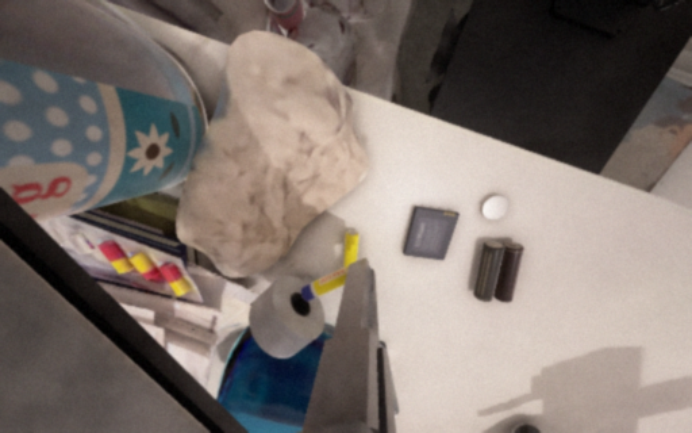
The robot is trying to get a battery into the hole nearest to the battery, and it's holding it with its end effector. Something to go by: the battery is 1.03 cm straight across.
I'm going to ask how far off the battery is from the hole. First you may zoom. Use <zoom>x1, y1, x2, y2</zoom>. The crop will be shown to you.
<zoom>230, 190, 370, 330</zoom>
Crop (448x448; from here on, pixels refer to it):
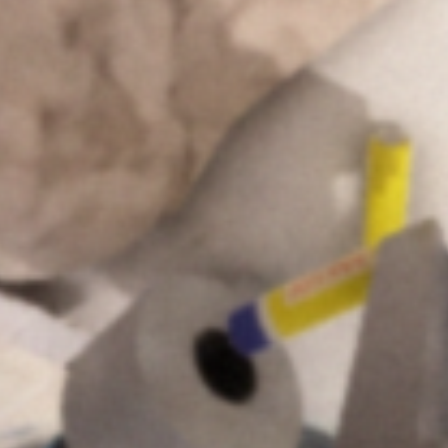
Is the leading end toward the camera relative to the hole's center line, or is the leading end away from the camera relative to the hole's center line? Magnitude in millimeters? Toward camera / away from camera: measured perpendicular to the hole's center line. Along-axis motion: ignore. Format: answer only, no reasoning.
toward, 2 mm
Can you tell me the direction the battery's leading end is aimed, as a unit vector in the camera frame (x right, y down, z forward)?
[-0.89, 0.44, 0.13]
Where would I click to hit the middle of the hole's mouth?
(226, 365)
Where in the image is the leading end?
(233, 336)
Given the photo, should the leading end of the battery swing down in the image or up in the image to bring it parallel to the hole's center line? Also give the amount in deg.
down, 15°
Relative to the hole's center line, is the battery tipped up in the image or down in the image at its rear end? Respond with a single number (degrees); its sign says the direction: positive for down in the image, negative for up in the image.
+15
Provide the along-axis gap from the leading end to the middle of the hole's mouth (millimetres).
7 mm
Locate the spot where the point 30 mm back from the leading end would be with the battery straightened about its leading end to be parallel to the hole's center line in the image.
(332, 252)
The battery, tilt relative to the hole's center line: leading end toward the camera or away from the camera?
toward
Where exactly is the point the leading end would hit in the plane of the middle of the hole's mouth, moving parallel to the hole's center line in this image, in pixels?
(212, 354)
